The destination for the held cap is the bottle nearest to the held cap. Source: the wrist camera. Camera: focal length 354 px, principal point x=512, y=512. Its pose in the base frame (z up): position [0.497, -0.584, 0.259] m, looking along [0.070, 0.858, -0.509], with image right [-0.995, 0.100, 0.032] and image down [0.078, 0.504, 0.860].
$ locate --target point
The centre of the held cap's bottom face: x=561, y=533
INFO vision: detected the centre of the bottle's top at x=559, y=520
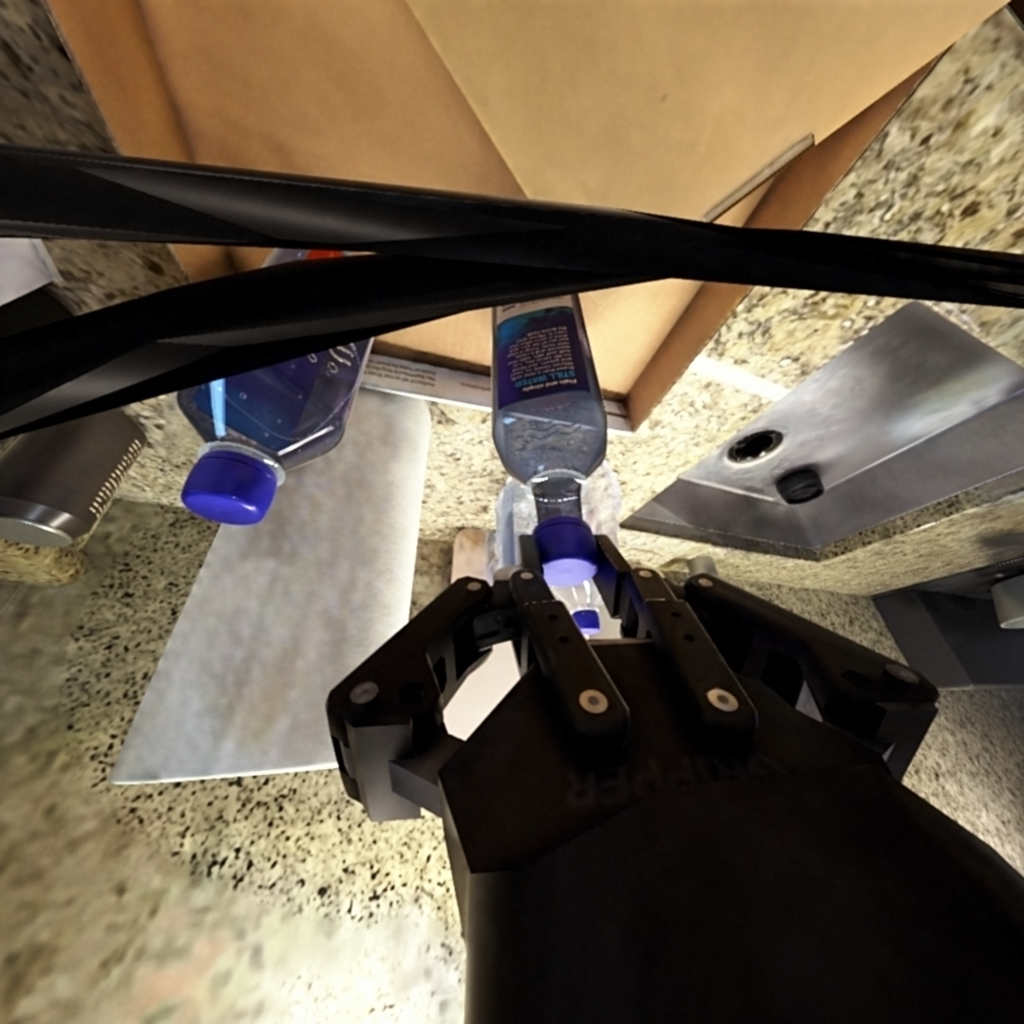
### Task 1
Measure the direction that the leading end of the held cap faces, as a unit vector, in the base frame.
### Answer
[0.00, 0.14, -0.99]

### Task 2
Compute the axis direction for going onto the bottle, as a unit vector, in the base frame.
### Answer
[0.00, 0.00, -1.00]

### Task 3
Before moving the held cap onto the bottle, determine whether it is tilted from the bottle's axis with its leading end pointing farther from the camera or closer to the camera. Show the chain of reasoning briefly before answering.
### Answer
Leading end at x=561, y=533
20 mm back along its center line: x=565, y=569
If it were straight, that would be at x=565, y=572
The difference has a component of 2.2 px closer to the camera
At about 0.79 px/mm, that's 2.2 / 0.79 = 2.8 mm
Its rear end leans asin(2.8 / 20) = 8° that way, so its leading end points farther from the camera
Answer: Farther

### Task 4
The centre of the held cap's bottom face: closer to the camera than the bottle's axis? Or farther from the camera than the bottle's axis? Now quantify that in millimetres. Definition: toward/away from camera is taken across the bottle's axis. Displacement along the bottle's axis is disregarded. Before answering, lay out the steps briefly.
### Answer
Leading end at x=561, y=533, bottle at x=559, y=520
Gap along the axis ≈ 6.9 mm
Pushed straight on, it lands at x=559, y=520
Its miss has a component of 0.1 px closer to the camera
Scale that way ≈ 0.97 px/mm
Offset = 0.1 / 0.97 = 0.1 mm
Answer: Closer, 0.1 mm

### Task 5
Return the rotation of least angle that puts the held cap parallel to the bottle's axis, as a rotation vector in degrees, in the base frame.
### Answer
[-8, 0, 0]

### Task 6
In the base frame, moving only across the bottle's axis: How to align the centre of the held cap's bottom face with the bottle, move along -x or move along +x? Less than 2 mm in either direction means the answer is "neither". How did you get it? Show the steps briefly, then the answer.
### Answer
Move right ≈ 0.2 mm, along [-1.00, -0.07, 0.00]
Move farther from the camera ≈ 0.1 mm, along [-0.07, 1.00, 0.00]
x: 0.2 × -1.0 + 0.1 × -0.07 = -0.2 mm
Answer: neither

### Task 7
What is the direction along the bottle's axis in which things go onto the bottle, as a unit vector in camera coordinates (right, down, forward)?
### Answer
[-0.03, -0.86, 0.51]

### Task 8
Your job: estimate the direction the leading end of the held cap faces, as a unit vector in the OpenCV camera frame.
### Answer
[-0.01, -0.78, 0.62]

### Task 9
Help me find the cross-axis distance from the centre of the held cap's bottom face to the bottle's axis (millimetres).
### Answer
0.2 mm
